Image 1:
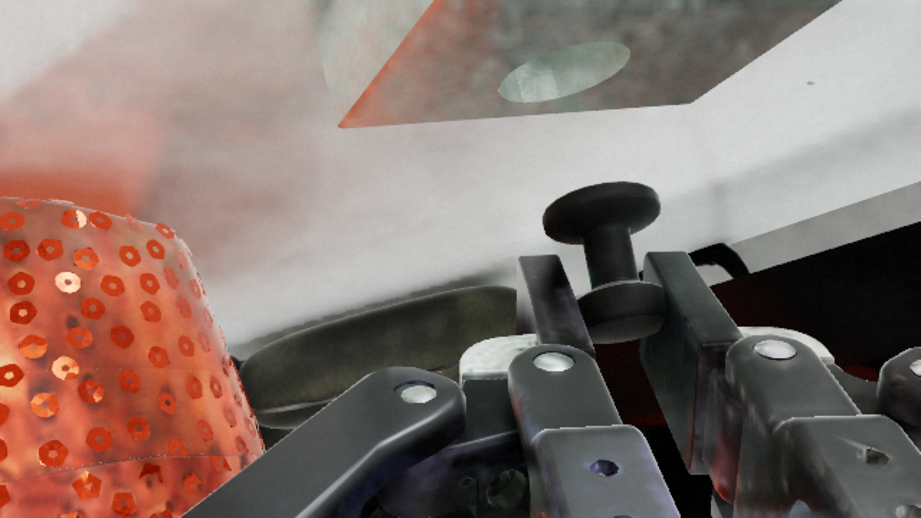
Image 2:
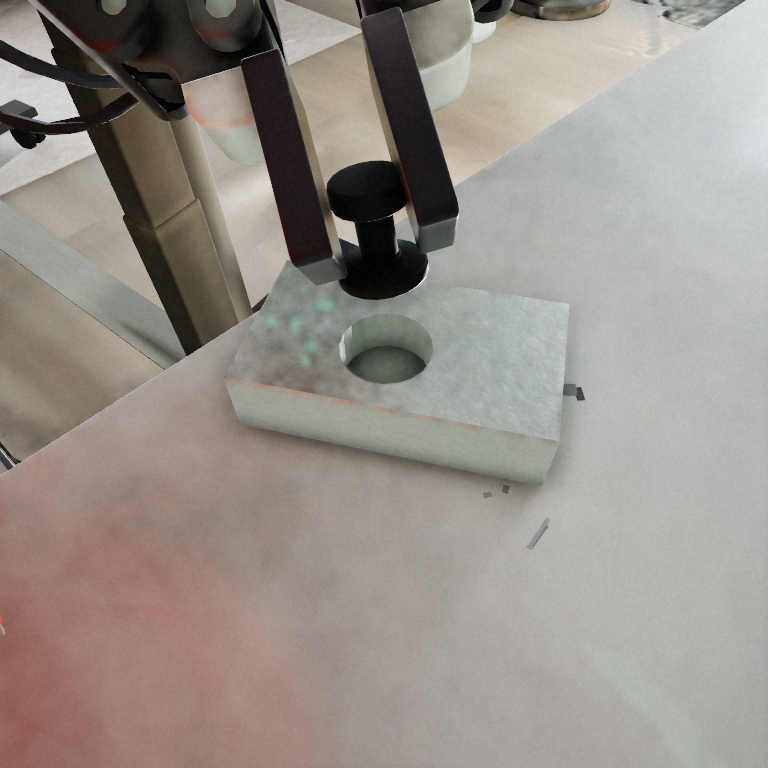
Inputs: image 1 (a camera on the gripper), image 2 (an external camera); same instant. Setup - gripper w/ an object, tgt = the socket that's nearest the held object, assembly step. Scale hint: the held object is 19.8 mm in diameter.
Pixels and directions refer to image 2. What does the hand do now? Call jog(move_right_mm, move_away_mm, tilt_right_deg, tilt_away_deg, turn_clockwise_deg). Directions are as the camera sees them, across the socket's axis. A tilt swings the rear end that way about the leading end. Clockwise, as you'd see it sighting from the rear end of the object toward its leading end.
jog(0.3, 0.5, 8, -8, 0)
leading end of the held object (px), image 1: [599, 205]
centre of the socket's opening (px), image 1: [564, 73]
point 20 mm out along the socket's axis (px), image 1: [595, 181]
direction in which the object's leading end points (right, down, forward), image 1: [-0.13, -0.92, 0.36]
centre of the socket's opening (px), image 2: [386, 347]
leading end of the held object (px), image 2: [383, 274]
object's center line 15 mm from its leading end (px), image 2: [372, 211]
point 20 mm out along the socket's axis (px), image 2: [385, 287]
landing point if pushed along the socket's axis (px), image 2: [384, 348]
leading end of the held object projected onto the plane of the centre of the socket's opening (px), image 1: [562, 75]
